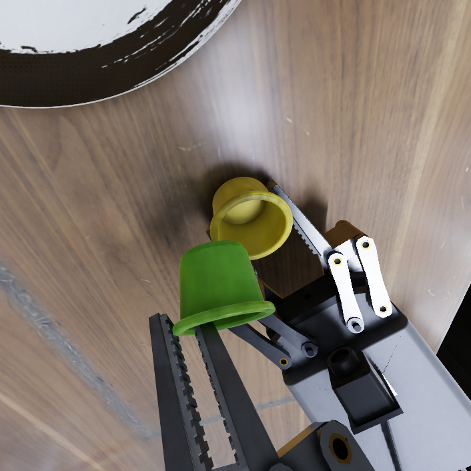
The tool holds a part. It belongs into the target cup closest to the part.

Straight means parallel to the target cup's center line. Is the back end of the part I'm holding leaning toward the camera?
No.
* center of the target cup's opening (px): (252, 229)
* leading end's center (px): (212, 253)
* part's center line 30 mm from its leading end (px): (223, 313)
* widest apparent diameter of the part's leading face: 63 px
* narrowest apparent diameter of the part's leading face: 22 px
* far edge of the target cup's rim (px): (258, 254)
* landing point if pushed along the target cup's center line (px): (209, 238)
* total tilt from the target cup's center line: 24°
